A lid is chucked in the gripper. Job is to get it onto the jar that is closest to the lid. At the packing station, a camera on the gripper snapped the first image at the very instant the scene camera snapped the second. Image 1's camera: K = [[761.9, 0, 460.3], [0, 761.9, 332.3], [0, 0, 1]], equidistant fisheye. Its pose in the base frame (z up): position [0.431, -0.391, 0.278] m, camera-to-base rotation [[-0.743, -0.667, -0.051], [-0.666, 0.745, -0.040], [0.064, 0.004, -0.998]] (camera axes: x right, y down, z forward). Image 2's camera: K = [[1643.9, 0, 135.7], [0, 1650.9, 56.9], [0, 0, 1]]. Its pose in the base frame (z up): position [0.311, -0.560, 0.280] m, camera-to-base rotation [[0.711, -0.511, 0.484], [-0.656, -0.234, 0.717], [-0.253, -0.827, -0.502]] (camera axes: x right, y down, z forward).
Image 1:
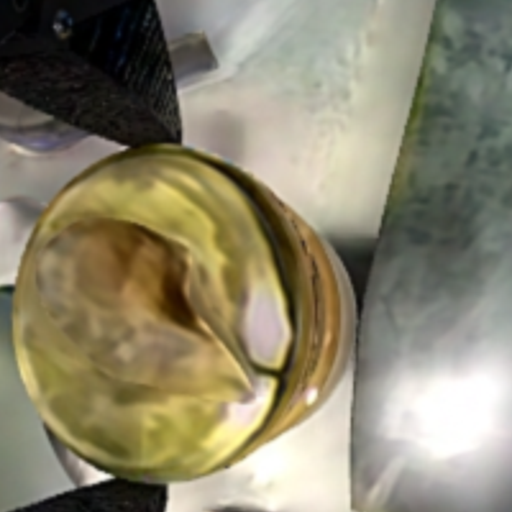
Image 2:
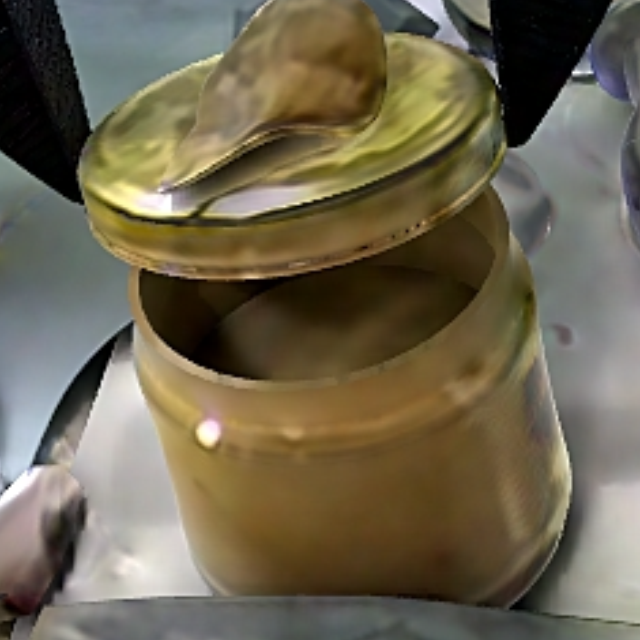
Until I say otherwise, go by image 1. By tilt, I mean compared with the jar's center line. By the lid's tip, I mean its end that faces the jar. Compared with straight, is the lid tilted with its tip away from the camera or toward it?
It's tilted with its tip toward the camera.

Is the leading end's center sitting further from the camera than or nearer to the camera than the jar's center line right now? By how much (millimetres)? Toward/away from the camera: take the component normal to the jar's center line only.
0.3 mm further
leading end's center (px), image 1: (161, 314)
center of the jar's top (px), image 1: (186, 316)
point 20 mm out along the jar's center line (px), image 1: (164, 314)
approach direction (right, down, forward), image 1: [-0.06, 0.00, 1.00]
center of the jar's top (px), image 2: (313, 249)
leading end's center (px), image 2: (292, 165)
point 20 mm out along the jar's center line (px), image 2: (293, 171)
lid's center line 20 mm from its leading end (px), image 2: (272, 74)
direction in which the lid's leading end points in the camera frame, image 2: [0.23, 0.90, 0.37]
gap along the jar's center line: 21.3 mm
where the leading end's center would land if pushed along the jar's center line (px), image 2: (313, 248)
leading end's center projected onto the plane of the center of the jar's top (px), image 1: (185, 315)
